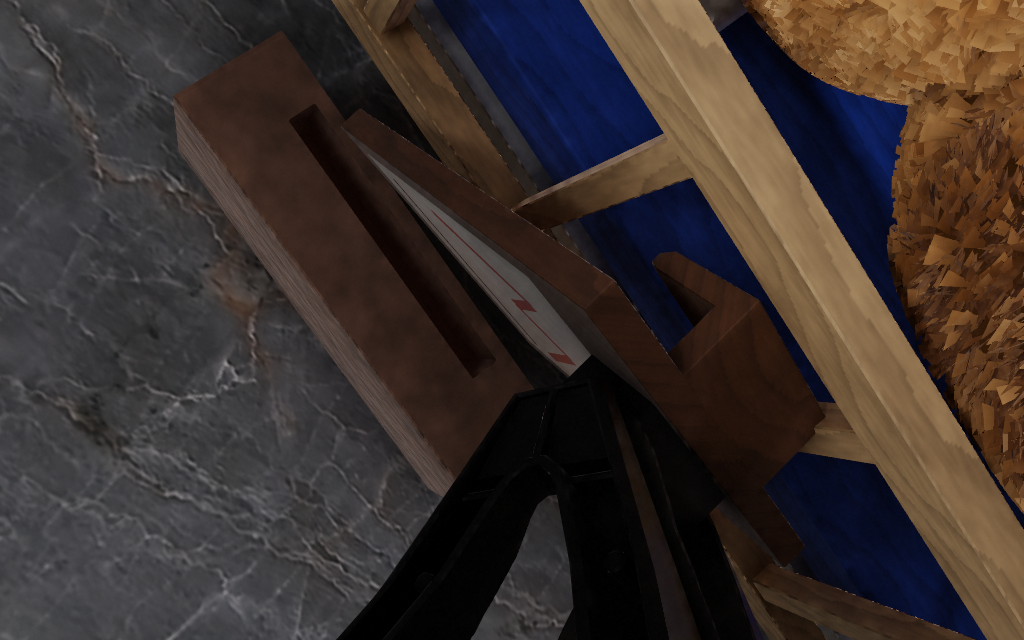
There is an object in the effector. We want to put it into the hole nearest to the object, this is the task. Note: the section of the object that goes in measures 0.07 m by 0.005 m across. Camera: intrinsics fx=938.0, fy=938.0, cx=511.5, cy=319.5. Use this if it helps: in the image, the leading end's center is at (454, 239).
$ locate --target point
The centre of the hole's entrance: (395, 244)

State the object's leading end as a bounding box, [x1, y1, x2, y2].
[340, 108, 545, 344]
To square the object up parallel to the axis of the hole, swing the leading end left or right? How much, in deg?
right, 12.3 degrees
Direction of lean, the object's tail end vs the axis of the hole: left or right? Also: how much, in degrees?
right, 12.3 degrees
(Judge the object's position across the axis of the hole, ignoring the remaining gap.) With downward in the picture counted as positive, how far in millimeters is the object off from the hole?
+1.7 mm
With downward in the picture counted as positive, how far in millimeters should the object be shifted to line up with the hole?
-1.7 mm
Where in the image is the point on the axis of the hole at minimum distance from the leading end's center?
(421, 229)
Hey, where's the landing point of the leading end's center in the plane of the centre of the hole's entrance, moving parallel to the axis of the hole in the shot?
(425, 252)
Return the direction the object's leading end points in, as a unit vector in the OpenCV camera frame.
[-0.48, -0.41, 0.78]
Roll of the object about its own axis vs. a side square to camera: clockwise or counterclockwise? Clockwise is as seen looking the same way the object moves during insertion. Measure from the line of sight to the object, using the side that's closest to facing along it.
clockwise
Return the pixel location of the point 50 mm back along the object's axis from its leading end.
(585, 344)
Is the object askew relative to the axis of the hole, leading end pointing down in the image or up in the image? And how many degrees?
up, 26.1 degrees
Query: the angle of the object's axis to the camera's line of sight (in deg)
33.3 degrees
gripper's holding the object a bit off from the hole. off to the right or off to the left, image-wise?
to the right
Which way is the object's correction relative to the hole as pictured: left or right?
Left
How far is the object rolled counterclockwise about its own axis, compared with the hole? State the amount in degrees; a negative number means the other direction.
11.2
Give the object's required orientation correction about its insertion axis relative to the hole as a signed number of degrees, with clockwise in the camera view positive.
11.2°
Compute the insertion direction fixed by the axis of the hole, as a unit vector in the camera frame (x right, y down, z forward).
[-0.31, 0.03, 0.95]
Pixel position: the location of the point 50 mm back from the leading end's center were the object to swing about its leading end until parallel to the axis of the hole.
(537, 202)
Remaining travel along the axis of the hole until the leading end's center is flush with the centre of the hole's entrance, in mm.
Can't tell exactly when looking along the axis: about 18 to 41 mm. A side view would settle it.
